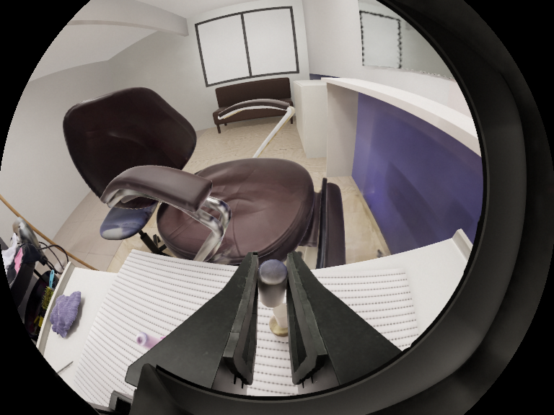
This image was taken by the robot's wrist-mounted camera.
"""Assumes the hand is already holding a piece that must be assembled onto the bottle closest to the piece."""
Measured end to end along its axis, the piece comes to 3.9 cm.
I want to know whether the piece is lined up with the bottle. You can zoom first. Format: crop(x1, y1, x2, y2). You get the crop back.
crop(220, 230, 320, 330)
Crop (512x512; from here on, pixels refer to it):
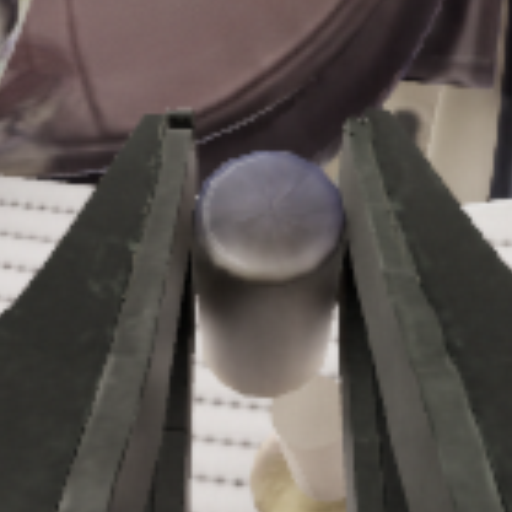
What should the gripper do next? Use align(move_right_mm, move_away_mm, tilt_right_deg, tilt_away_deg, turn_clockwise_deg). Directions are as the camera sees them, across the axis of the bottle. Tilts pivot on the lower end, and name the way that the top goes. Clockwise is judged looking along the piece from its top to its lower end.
align(3.1, -1.6, -6, 7, 0)
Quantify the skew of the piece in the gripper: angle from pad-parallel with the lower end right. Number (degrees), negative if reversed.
0
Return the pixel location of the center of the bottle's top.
[311, 410]
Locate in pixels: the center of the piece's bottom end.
[264, 342]
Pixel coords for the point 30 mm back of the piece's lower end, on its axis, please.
[268, 248]
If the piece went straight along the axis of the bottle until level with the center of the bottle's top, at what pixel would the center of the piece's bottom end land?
[287, 406]
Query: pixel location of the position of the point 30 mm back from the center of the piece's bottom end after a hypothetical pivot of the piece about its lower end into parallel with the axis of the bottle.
[225, 224]
